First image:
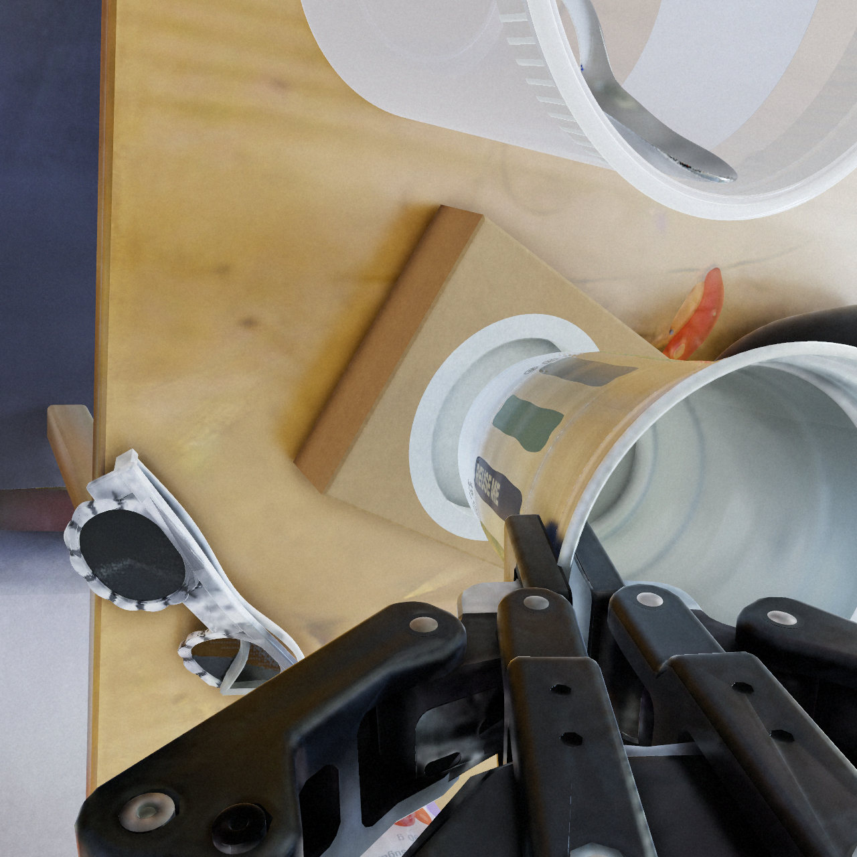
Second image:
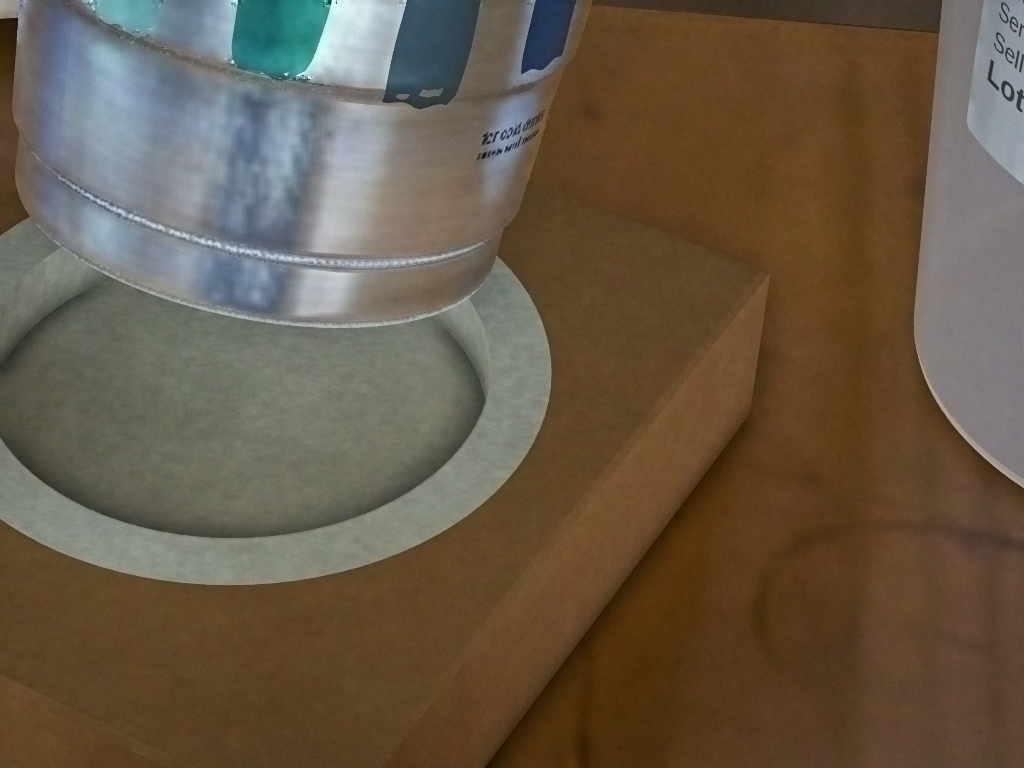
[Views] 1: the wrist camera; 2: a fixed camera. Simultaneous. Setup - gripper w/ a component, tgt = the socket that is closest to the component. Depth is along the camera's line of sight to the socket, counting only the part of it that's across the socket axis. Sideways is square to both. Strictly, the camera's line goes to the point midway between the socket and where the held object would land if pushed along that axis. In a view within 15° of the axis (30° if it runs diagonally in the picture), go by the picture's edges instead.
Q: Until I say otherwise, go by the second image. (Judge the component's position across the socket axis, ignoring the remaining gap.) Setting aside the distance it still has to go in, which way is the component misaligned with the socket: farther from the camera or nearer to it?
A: Farther
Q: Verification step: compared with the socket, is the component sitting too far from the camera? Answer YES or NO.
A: YES
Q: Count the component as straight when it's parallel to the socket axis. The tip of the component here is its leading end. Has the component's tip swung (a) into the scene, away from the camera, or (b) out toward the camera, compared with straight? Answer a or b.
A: b
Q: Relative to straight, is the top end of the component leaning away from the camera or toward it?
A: It leans 14.7 degrees away from the camera.
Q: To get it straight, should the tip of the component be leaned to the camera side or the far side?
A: Lean it 14.7° to the far side.
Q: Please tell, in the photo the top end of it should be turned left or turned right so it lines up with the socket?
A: left
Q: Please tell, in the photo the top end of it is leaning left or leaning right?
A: right
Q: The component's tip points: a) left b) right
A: a
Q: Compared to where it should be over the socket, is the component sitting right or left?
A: right
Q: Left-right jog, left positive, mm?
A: 2.8 mm
